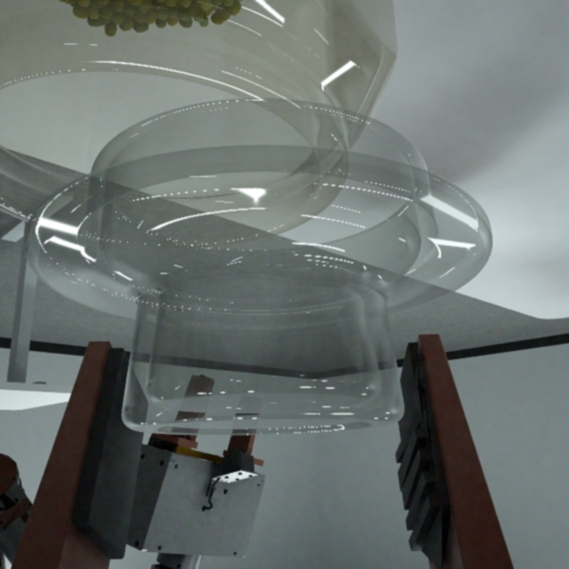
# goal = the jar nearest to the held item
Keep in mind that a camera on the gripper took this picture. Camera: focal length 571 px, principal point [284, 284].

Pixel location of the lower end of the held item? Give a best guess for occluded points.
[261, 194]

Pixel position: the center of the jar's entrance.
[150, 182]

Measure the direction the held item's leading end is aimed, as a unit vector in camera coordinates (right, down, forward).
[-0.02, -0.95, 0.30]

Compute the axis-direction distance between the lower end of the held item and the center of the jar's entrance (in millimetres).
4.8

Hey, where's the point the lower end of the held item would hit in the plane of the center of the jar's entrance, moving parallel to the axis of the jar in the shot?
[261, 176]

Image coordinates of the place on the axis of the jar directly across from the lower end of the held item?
[149, 200]

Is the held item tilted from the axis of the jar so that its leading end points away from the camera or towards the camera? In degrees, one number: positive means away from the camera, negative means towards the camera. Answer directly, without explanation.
1

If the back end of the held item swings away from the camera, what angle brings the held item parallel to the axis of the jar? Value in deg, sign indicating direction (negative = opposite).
1

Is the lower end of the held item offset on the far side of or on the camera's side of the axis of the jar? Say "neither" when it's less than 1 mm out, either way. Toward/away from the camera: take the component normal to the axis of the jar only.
camera's side
